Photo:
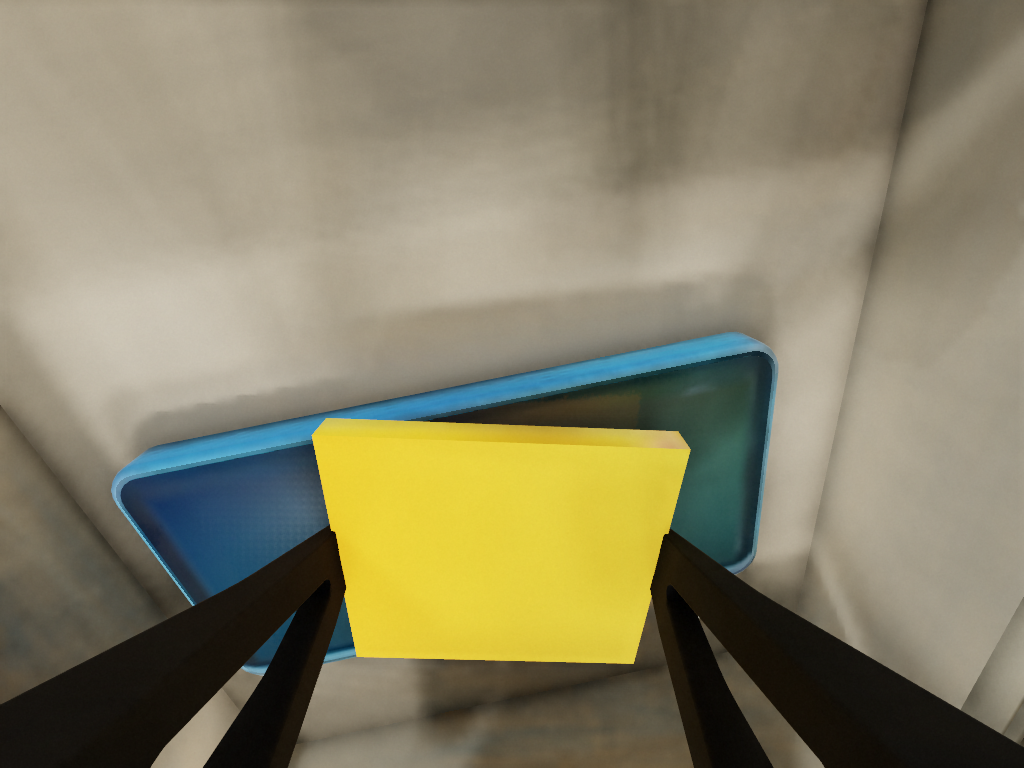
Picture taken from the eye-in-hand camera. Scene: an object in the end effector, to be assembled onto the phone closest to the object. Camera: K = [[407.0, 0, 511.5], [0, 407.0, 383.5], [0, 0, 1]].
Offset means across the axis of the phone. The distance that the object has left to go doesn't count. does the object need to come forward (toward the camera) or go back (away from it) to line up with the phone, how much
back, 1 mm
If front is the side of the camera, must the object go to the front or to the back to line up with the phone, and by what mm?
To the back, 1 mm.
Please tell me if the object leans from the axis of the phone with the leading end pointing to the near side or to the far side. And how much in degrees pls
0°
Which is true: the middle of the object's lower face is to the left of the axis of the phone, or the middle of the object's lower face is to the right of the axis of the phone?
Right
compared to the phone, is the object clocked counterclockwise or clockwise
clockwise
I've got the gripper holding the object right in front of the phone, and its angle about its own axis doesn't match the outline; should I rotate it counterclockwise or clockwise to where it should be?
Rotate it 11° counterclockwise.
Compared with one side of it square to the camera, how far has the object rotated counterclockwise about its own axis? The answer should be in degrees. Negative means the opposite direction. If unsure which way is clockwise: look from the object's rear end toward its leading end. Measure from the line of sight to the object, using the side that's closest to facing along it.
+1
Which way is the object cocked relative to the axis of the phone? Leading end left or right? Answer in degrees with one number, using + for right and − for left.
+7
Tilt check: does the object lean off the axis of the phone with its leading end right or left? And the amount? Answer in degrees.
Right, 7°
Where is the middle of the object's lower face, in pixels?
(499, 545)
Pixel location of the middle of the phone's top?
(481, 534)
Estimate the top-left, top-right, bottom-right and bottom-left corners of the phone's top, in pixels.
(89, 477), (786, 338), (756, 573), (246, 684)
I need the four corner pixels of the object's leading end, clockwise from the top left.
(326, 417), (678, 429), (627, 640), (365, 632)
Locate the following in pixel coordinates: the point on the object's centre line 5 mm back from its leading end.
(498, 560)
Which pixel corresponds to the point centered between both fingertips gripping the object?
(499, 540)
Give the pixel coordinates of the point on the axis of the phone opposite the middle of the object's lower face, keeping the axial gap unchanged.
(481, 549)
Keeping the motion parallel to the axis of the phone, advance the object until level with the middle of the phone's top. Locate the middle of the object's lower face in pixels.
(497, 530)
